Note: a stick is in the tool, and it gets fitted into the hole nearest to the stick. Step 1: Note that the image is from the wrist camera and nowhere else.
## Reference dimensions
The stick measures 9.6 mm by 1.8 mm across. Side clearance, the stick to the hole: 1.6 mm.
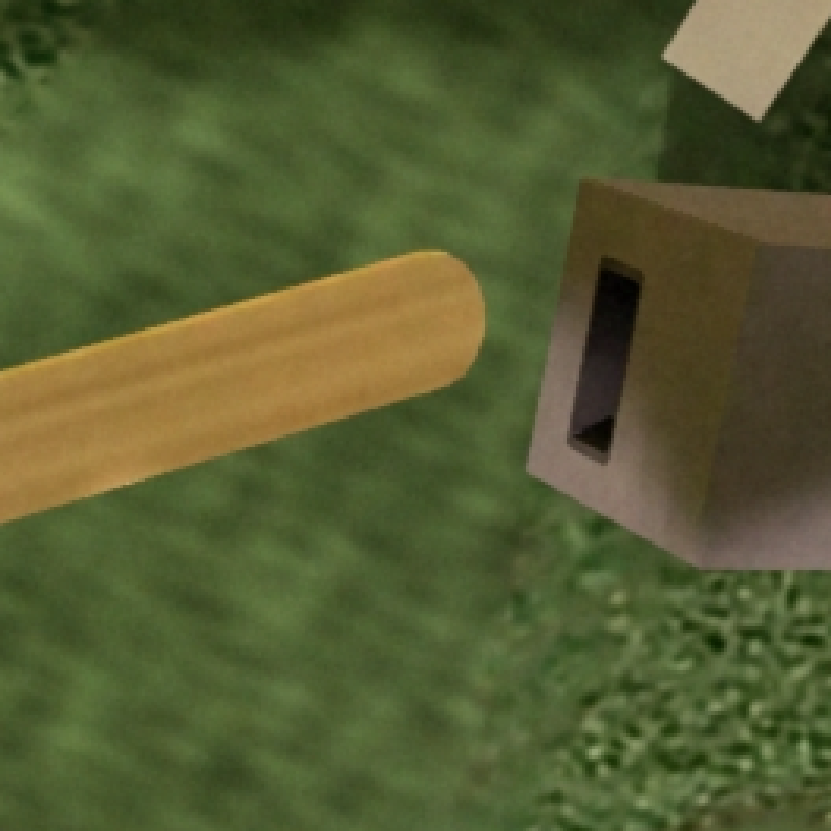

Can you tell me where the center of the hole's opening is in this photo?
(604, 360)
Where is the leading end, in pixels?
(479, 304)
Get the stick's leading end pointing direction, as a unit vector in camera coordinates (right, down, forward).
[0.90, -0.27, 0.33]
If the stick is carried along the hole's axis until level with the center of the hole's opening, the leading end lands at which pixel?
(638, 312)
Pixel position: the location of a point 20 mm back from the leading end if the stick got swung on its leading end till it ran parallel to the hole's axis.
(222, 291)
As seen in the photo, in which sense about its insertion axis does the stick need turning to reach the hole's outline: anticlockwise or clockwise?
clockwise
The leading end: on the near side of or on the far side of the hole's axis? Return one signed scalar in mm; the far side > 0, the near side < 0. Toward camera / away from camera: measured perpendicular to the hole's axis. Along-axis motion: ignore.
-3.8
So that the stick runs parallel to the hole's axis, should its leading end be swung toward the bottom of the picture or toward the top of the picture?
down
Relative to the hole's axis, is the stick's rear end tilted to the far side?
yes
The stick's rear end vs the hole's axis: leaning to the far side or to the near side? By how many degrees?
2 degrees to the far side
